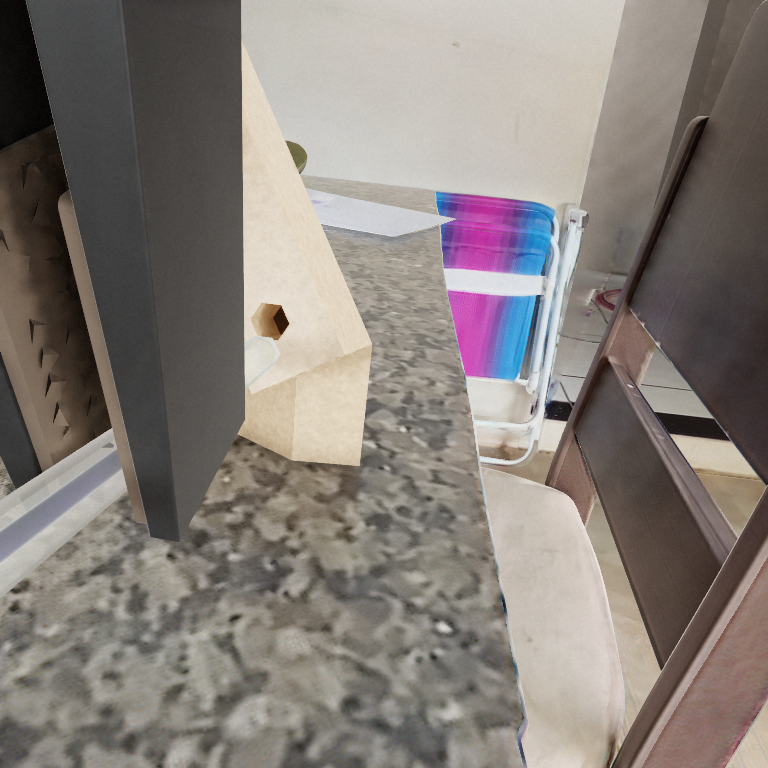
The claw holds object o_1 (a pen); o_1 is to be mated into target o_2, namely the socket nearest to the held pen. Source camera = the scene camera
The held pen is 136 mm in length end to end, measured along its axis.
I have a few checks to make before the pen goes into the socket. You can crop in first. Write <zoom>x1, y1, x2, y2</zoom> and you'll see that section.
<zoom>190, 290, 330, 430</zoom>
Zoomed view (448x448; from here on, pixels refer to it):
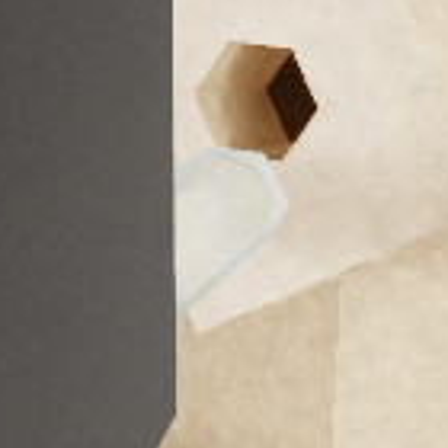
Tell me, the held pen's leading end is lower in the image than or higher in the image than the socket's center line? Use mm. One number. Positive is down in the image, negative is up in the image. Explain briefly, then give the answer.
Leading end at (236, 197), socket at (255, 101)
Gap along the axis ≈ 2.2 mm
Pushed straight in, it lands at (245, 194)
Its miss has a component of 90.9 px down in the image
Scale that way ≈ 13.93 px/mm
Offset = 90.9 / 13.93 = 6.5 mm
=> +6.5
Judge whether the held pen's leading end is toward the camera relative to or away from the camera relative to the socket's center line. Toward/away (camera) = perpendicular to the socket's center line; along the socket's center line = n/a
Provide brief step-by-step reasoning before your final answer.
Leading end at (236, 197), socket at (255, 101)
Gap along the axis ≈ 2.2 mm
Pushed straight in, it lands at (245, 194)
Its miss has a component of 25.7 px away from the camera
Scale that way ≈ 13.4 px/mm
Offset = 25.7 / 13.4 = 1.9 mm
=> away
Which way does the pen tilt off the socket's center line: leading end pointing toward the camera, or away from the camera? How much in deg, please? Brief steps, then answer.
Leading end at (236, 197)
10 mm back along its center line: (190, 231)
If it were straight, that would be at (190, 207)
The difference has a component of 5.0 px away from the camera
At about 14.4 px/mm, that's 5.0 / 14.4 = 0.3 mm
Its tail end leans asin(0.3 / 10) = 2° that way, so its leading end points toward the camera
=> toward, 2°
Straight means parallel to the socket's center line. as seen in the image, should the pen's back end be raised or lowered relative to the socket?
it should be raised.
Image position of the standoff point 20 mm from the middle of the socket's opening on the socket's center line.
(161, 109)
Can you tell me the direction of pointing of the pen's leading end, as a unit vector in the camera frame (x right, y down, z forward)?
[0.13, -0.28, 0.95]
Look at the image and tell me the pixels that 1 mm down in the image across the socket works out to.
14.0
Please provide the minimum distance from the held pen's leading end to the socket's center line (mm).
6.8 mm
